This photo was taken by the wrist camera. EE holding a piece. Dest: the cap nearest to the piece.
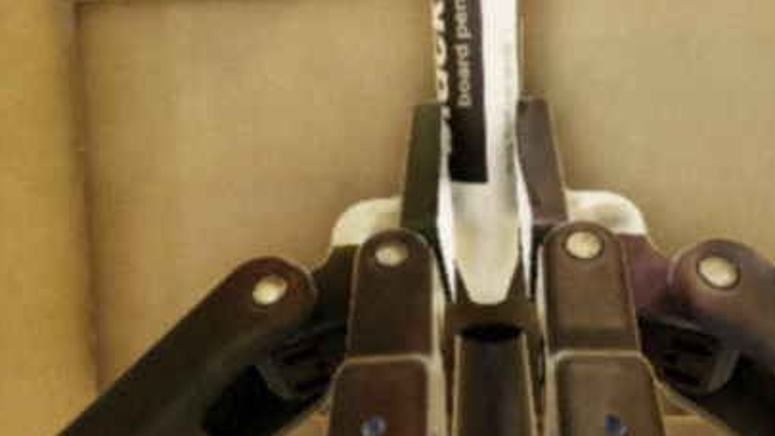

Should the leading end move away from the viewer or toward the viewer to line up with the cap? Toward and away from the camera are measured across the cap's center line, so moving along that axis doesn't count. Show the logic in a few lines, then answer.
Leading end at (487, 296), cap at (490, 334)
Gap along the axis ≈ 7.6 mm
Pushed straight in, it lands at (489, 329)
Its miss has a component of 4.5 px away from the viewer
Scale that way ≈ 1.26 px/mm
Offset = 4.5 / 1.26 = 3.6 mm
Answer: toward
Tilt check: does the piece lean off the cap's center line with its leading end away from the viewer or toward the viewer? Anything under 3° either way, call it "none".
away
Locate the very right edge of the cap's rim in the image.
(523, 333)
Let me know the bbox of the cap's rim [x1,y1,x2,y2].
[457, 325, 522, 343]
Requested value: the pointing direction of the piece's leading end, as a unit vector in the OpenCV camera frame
[0.05, 0.97, 0.25]
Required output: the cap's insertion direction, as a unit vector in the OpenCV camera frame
[0.04, 1.00, 0.04]
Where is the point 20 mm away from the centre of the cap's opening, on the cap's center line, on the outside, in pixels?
(486, 243)
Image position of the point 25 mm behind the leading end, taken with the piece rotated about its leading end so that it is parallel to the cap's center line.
(483, 185)
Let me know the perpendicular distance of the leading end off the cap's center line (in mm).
3.6
